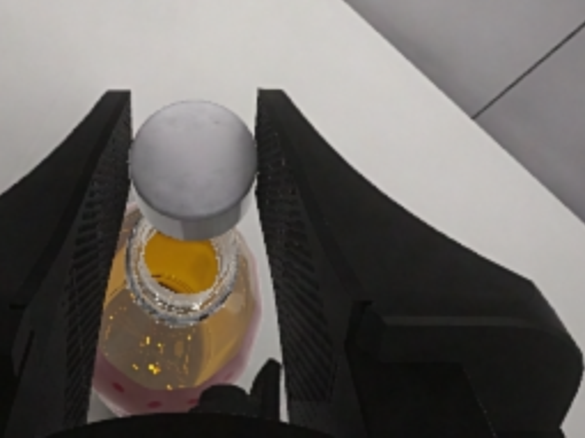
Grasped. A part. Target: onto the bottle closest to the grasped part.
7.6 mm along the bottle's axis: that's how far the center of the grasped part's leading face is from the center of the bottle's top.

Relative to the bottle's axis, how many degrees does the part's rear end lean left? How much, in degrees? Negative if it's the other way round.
9

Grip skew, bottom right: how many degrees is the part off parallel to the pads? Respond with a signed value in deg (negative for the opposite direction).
2

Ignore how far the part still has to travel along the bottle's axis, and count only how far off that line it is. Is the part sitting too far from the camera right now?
Yes

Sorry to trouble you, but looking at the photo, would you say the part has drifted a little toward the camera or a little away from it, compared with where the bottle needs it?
away
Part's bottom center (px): (194, 178)
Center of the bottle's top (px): (187, 240)
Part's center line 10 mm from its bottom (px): (193, 157)
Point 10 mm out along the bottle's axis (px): (192, 228)
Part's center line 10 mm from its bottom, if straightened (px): (199, 162)
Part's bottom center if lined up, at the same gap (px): (191, 231)
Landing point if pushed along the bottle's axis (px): (191, 189)
